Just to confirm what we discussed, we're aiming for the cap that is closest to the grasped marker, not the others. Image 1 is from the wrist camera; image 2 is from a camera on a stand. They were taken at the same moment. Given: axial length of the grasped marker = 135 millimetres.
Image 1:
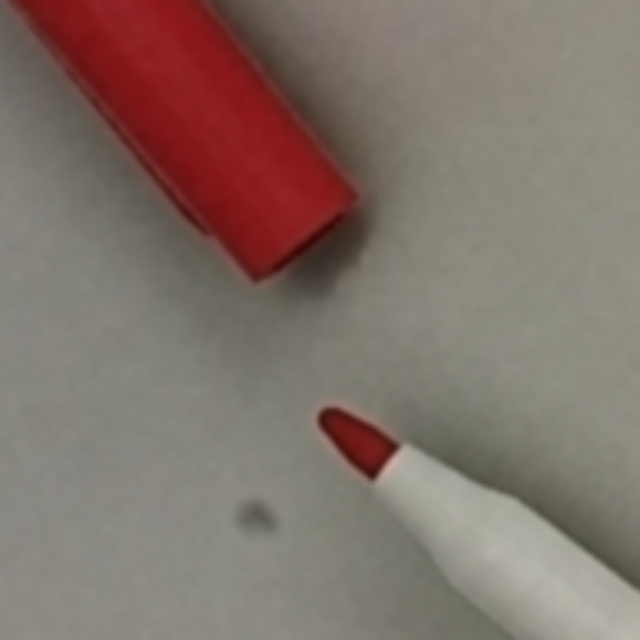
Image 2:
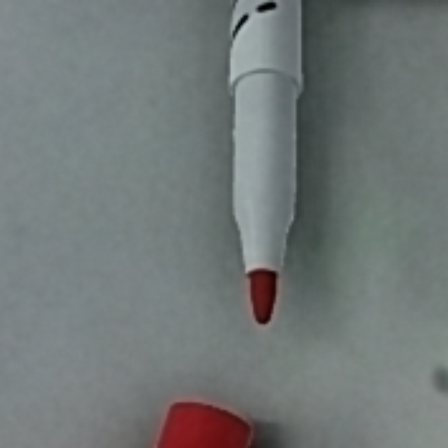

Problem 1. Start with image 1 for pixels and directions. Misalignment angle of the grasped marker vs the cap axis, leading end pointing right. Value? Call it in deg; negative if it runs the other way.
-12.1
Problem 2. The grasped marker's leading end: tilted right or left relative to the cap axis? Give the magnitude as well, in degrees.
left, 12.1°
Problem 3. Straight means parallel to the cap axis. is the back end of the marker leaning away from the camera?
no
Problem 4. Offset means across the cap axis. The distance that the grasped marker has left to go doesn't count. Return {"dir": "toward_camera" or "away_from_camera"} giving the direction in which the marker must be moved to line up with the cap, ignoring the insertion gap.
{"dir": "away_from_camera"}
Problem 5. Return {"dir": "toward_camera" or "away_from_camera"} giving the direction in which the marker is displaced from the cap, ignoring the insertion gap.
{"dir": "toward_camera"}
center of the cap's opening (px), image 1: (308,242)
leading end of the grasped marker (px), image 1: (320,411)
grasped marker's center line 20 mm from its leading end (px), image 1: (529,577)
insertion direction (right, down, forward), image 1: [-0.64, -0.77, 0.01]
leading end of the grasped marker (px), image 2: (262,324)
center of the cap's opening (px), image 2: (211,418)
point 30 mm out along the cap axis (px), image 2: (273,211)
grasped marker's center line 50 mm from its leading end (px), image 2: (266,7)
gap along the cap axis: 0.0107 m
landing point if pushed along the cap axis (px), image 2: (239,406)
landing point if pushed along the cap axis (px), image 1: (231,303)
